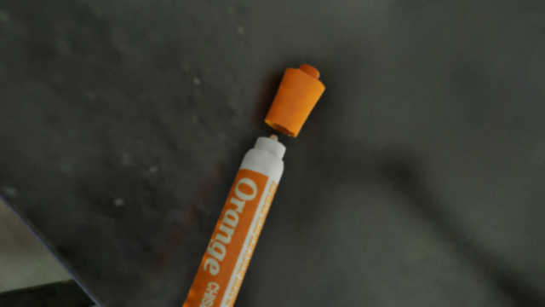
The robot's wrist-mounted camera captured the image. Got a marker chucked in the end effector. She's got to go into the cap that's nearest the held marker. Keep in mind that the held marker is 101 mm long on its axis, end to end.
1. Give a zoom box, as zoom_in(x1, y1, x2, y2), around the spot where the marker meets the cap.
zoom_in(190, 90, 320, 220)
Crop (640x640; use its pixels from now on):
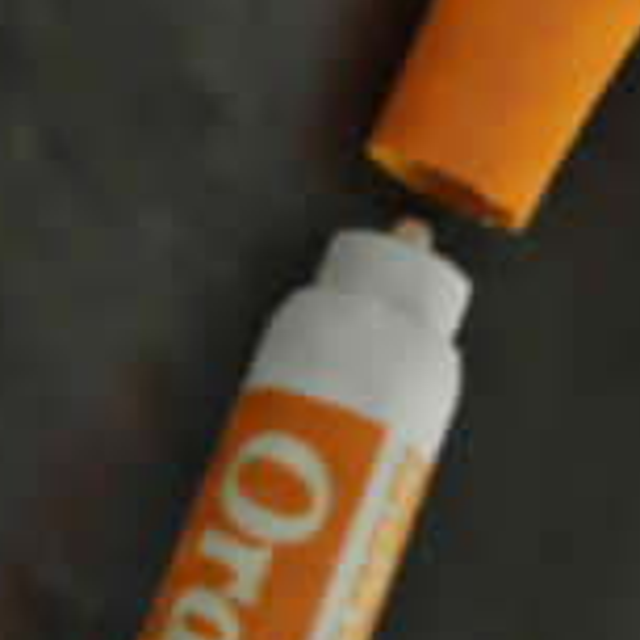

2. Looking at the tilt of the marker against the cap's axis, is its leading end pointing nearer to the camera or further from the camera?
Further

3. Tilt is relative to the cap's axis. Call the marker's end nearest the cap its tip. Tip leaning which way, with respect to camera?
Away from the camera.

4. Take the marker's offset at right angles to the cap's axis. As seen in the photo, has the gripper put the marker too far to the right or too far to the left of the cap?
It has put it too far to the left.

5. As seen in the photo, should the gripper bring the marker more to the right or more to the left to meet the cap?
It should bring it more to the right.

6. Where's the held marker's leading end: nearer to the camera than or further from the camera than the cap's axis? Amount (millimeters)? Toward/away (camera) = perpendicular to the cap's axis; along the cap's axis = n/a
0.6 mm nearer

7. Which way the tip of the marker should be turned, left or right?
It should be turned to the right.

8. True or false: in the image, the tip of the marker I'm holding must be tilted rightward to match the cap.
True
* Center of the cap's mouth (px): (444, 188)
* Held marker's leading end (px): (417, 222)
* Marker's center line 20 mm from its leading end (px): (334, 436)
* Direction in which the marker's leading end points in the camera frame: [0.34, -0.89, 0.31]
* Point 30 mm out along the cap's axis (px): (283, 504)
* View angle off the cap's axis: 80.5°
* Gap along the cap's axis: 3.8 mm
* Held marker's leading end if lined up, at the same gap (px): (424, 227)
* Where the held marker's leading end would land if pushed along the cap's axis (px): (437, 183)
